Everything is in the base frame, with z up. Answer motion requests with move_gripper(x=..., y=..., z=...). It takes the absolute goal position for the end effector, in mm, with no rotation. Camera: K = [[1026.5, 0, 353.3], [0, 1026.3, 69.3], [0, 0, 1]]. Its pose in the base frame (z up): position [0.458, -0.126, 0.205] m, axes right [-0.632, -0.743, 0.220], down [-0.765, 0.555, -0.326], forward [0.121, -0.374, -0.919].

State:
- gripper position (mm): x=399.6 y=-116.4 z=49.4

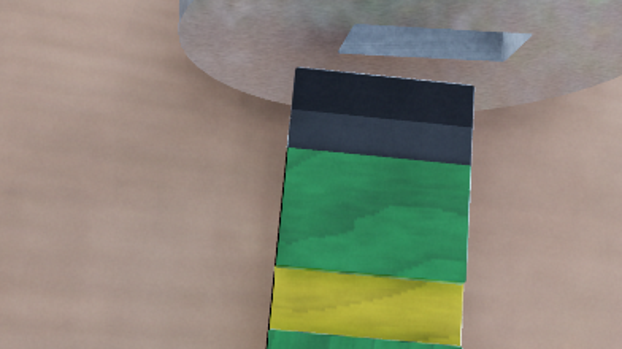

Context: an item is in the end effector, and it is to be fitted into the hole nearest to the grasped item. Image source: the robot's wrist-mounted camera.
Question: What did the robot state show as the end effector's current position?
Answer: x=399.6 y=-116.4 z=49.4
